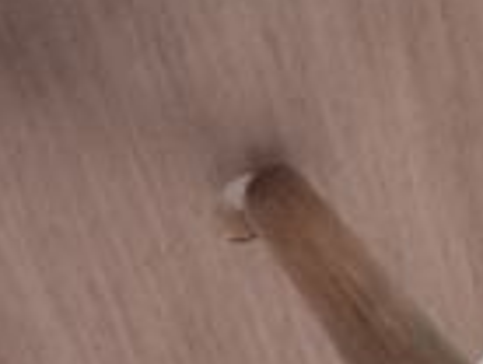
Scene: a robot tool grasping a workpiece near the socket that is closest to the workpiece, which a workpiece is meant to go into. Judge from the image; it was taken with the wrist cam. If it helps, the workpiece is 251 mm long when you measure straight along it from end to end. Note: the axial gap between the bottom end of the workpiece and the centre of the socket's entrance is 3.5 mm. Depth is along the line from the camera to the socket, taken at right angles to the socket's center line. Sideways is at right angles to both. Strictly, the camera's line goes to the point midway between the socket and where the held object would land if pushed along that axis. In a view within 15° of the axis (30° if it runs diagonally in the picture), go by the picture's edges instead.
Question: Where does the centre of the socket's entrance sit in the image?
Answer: [248, 208]
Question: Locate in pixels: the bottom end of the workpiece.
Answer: [276, 197]
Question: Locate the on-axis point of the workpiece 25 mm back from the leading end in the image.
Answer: [304, 235]
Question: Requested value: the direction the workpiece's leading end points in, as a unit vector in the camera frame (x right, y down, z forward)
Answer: [-0.24, -0.14, 0.96]
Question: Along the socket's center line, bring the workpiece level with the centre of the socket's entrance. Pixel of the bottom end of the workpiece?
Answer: [268, 188]
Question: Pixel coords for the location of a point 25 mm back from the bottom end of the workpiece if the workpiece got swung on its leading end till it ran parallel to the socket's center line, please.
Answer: [341, 264]
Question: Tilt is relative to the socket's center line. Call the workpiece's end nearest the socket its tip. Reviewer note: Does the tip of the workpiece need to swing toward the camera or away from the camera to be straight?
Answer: The tip needs to swing 19.8° toward the camera.
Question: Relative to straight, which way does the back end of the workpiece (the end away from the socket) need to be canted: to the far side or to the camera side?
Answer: Far side
